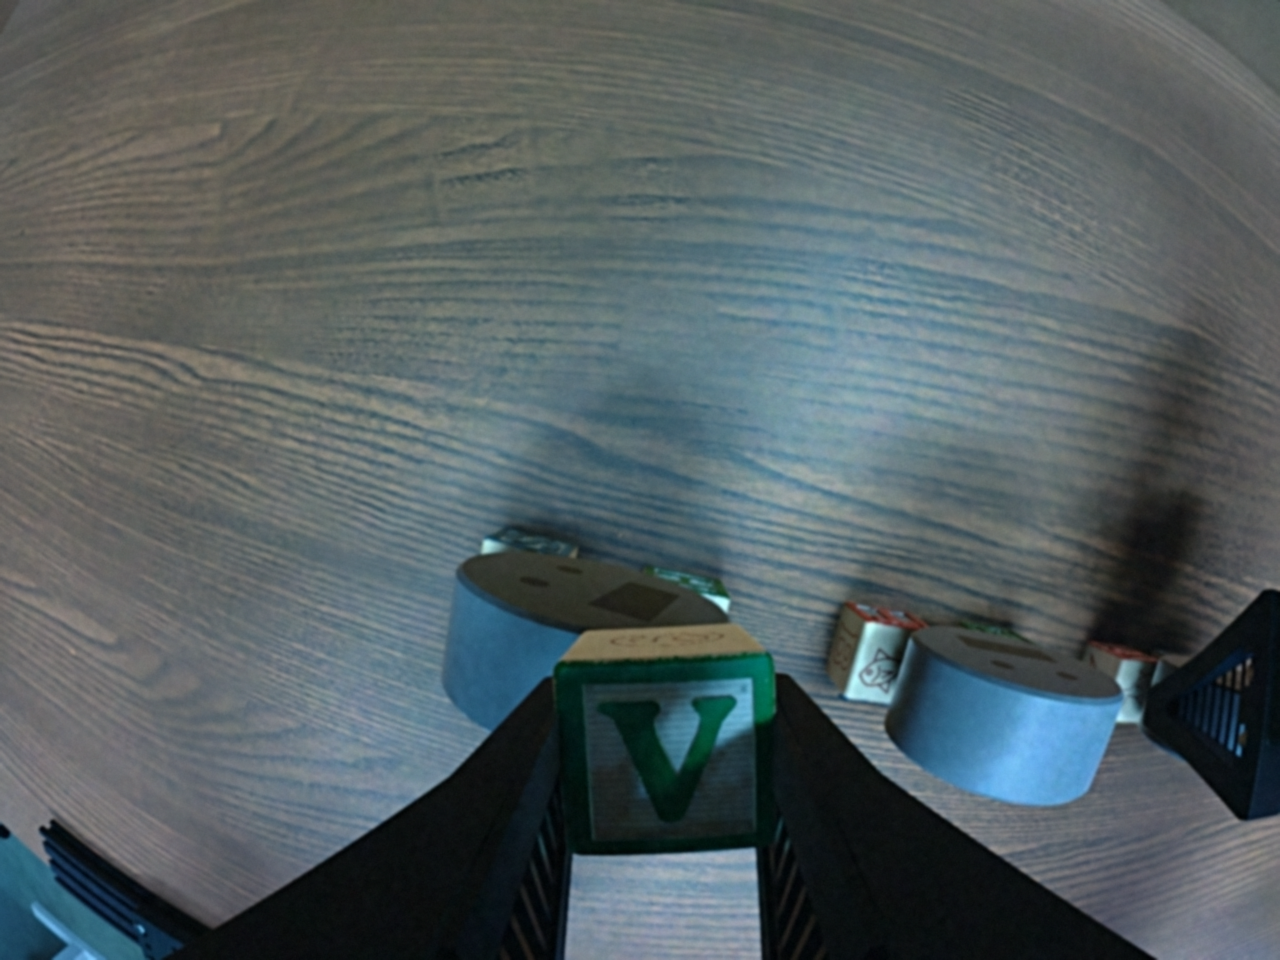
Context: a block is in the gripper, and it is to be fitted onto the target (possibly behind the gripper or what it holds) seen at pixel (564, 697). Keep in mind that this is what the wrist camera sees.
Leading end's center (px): (665,706)
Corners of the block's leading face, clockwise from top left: (579,630), (743,622), (747,774), (589,782)
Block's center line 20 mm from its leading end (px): (666,740)
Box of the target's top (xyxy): [516, 620, 618, 767]
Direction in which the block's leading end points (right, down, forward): [0.03, 0.11, 0.99]
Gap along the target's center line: 19.8 mm
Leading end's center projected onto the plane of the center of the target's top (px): (663,668)
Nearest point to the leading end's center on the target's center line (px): (549,737)
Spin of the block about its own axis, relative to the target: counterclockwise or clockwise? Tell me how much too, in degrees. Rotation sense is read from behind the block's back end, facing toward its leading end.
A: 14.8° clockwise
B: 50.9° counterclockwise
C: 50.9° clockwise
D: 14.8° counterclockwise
D
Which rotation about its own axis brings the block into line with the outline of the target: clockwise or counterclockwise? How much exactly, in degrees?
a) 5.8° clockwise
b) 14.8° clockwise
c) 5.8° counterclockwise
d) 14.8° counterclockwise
b
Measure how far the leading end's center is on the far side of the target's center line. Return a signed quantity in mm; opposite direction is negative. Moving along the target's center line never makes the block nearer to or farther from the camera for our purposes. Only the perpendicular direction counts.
-10.9
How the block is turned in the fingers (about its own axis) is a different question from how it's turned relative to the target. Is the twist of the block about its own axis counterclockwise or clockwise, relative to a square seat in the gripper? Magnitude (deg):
Counterclockwise, 2.1°
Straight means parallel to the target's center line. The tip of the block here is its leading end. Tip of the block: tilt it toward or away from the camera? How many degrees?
Toward, 8.8°
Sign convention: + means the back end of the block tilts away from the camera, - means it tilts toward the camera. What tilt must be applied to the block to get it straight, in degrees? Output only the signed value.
+8.8
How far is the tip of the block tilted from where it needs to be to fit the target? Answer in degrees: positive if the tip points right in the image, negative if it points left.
+1.7°
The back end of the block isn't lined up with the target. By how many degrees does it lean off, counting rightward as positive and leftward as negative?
-1.7°
